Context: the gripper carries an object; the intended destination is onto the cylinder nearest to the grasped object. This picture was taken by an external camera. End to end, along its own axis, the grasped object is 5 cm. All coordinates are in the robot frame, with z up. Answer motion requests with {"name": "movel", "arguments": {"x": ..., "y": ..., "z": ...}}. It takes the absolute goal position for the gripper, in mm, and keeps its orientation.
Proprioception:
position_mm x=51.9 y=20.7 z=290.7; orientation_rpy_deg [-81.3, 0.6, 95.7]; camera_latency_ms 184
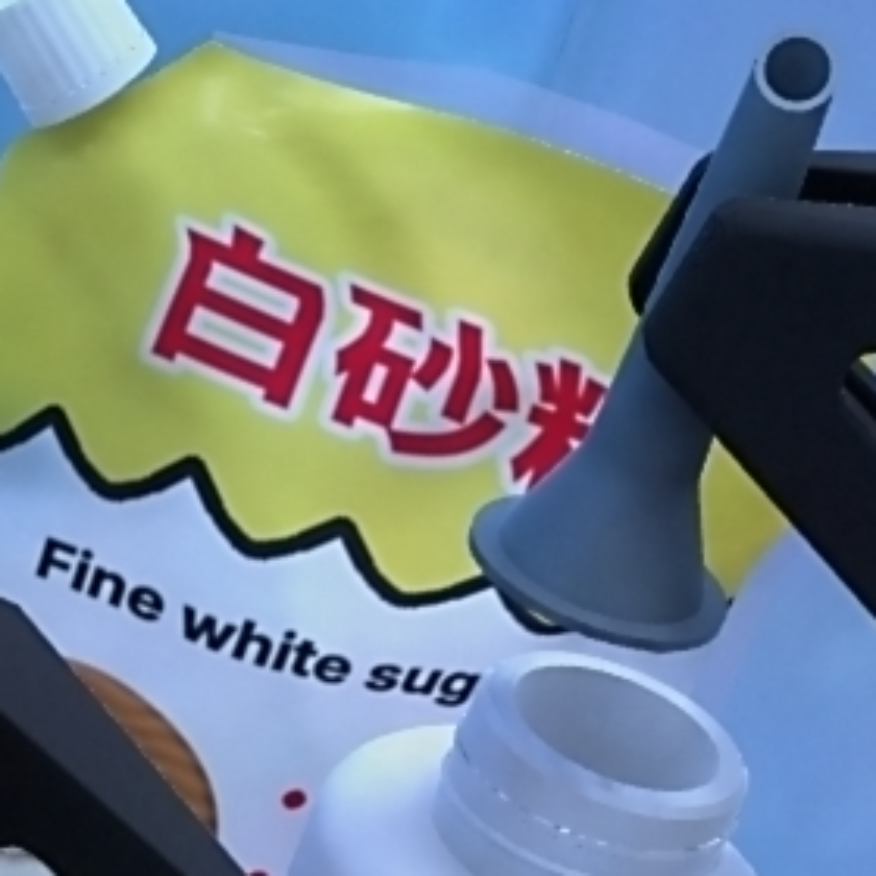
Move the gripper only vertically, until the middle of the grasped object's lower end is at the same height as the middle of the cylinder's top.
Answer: {"name": "movel", "arguments": {"x": 51.9, "y": 20.7, "z": 275.2}}
